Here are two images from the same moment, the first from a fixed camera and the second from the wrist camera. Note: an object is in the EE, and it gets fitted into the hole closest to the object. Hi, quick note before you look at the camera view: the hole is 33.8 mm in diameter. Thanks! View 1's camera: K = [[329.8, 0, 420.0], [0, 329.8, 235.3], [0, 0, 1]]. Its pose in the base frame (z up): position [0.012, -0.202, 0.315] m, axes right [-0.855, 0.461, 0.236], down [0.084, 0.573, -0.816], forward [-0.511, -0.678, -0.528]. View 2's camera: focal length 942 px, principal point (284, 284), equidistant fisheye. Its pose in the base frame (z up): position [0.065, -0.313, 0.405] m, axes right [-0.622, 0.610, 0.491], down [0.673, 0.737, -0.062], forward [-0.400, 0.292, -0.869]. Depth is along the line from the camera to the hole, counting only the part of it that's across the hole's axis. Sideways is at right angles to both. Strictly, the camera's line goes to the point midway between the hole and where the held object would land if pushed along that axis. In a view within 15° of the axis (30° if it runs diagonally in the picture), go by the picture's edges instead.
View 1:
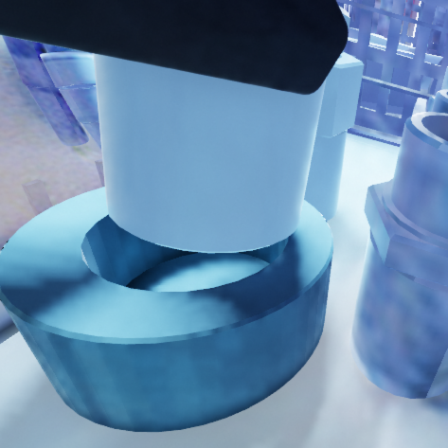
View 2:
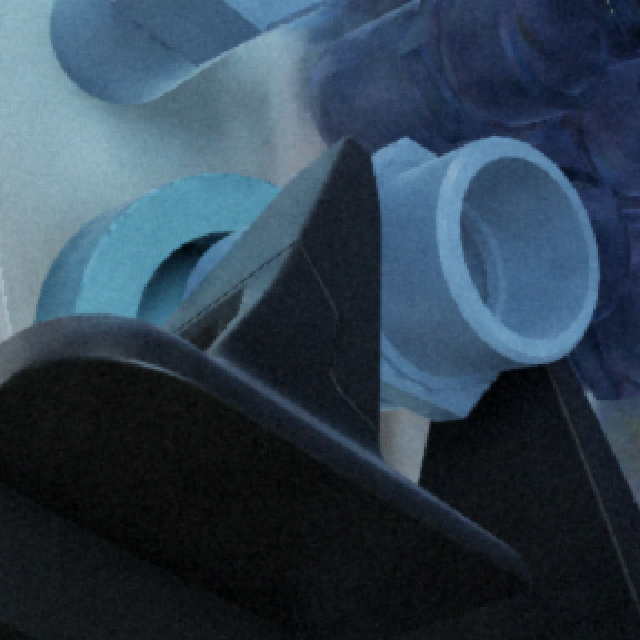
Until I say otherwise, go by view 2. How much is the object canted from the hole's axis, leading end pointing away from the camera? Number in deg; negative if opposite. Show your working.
If it were straight, the object would be seen about 28° from end-on
It's seen about 32° from end-on
Its tail end leans 32 - 28 = 4° farther from the camera, so its leading end points closer to the camera
Answer: -4
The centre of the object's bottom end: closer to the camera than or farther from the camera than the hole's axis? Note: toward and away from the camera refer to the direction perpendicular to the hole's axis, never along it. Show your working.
View 2: leading end at (267, 326), hole at (233, 336)
View 1: leading end at (215, 211), hole at (198, 232)
Let g be the gap along the axis, d the offset away from view 2's camera, and s the offset downward in view 2
s ≈ -1.4 mm
In view 2 it looks 5.4 mm out along the axis: 0.44 g + 0.9 d + 0.01 s = 5.4
In view 1 it looks 3.8 mm out along the axis: 0.83 g - 0.4 d - 0.39 s = 3.8
Solving: g = 5.5 mm, d = 3.3 mm
Answer: farther
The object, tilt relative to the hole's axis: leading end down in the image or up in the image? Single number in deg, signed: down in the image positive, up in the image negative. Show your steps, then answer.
Leading end at (267, 326)
50 mm back along its center line: (492, 257)
If it were straight, that would be at (480, 316)
The difference has a component of 58.2 px up in the image
At about 8.84 px/mm, that's 58.2 / 8.84 = 6.6 mm
Its tail end leans asin(6.6 / 50) = 8° that way, so its leading end points down in the image
Answer: +8
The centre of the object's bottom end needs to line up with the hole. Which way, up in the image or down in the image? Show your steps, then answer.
Leading end at (267, 326), hole at (233, 336)
Gap along the axis ≈ 5.5 mm
Pushed straight in, it lands at (251, 327)
Its miss has a component of 8.7 px up in the image
Scale that way ≈ 6.22 px/mm
Offset = 8.7 / 6.22 = 1.4 mm
Answer: down
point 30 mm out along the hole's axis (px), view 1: (175, 72)
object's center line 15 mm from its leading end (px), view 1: (220, 136)
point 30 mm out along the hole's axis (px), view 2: (334, 333)
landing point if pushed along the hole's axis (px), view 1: (218, 234)
